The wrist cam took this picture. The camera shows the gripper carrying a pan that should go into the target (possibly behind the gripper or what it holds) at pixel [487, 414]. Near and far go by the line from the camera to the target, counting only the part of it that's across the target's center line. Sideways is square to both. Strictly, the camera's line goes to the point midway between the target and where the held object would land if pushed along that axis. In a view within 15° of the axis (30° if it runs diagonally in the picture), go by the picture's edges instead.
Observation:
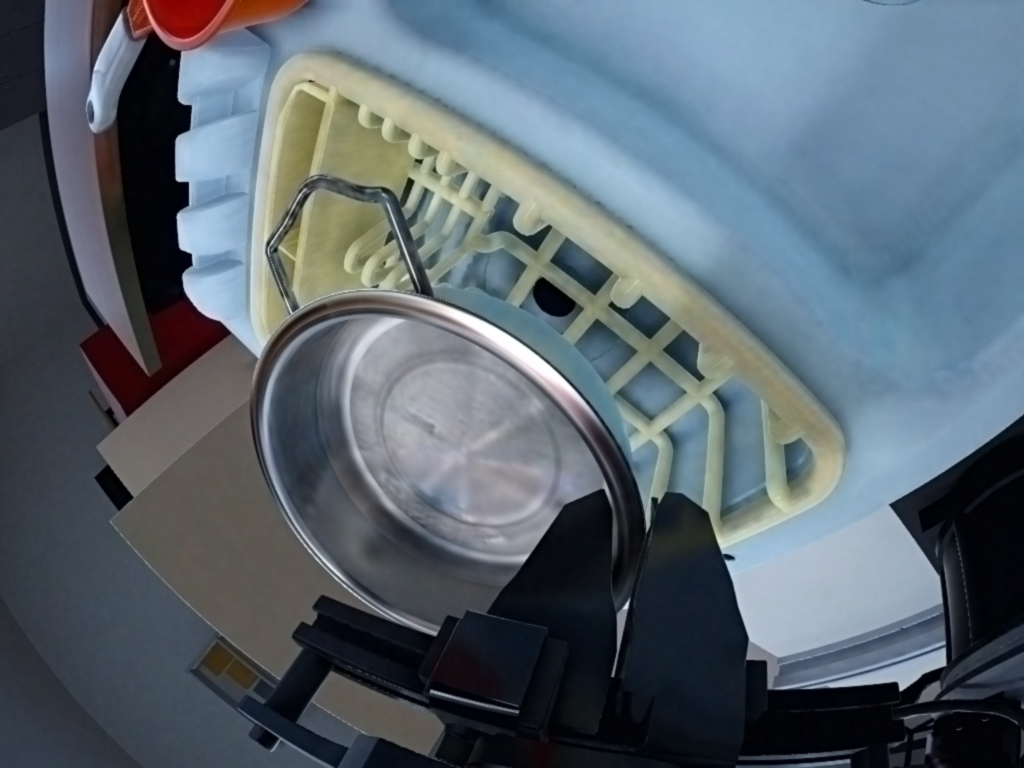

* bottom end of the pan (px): [464, 450]
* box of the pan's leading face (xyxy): [338, 292, 625, 564]
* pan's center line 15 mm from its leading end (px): [439, 481]
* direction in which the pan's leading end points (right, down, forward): [0.33, -0.40, 0.86]
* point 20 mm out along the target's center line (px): [452, 461]
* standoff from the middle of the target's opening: 15 mm
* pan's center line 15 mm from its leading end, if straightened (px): [435, 490]
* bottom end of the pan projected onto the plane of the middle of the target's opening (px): [489, 416]
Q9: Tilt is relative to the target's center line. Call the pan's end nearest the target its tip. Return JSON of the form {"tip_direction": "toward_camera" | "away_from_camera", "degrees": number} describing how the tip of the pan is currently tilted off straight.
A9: {"tip_direction": "away_from_camera", "degrees": 15}
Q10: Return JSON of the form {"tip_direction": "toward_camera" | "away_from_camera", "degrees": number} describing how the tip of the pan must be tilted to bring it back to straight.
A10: {"tip_direction": "toward_camera", "degrees": 15}
